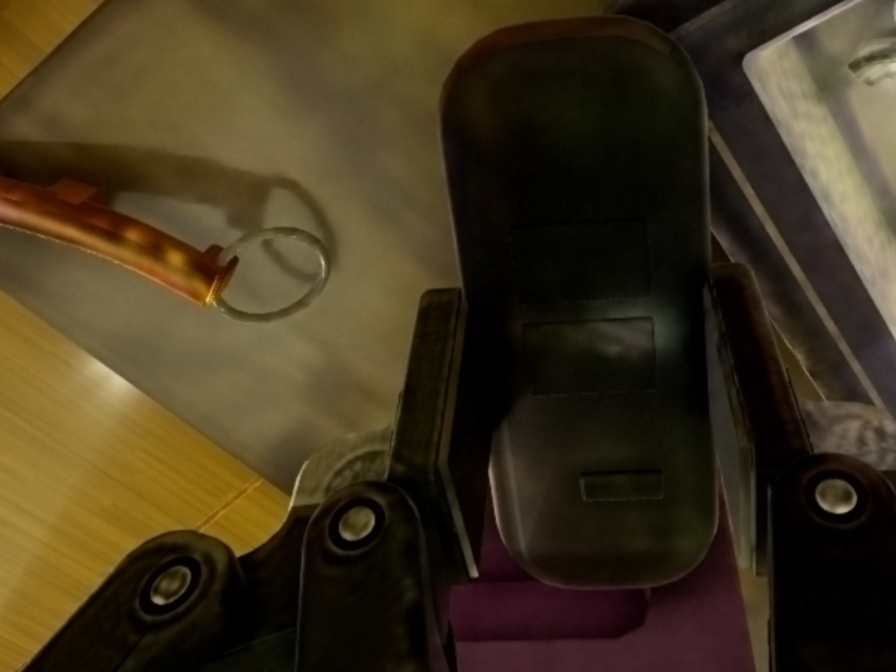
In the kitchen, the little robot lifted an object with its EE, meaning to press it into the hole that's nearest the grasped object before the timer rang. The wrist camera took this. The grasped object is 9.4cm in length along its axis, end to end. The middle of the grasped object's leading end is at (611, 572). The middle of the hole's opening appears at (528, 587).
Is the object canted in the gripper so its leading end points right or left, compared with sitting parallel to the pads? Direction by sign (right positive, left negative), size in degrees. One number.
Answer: -1
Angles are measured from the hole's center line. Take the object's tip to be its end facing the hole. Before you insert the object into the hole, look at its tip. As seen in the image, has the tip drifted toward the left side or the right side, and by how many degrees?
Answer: The left side, 2 degrees
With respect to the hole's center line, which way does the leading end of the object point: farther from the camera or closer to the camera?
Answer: Closer
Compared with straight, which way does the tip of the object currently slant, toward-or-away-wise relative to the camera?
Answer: Toward the camera
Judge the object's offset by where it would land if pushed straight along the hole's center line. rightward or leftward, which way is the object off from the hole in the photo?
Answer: rightward
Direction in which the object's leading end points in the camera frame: [0.11, 0.93, 0.36]
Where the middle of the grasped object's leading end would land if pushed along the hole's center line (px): (612, 580)
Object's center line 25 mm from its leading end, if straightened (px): (600, 479)
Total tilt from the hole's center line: 13 degrees
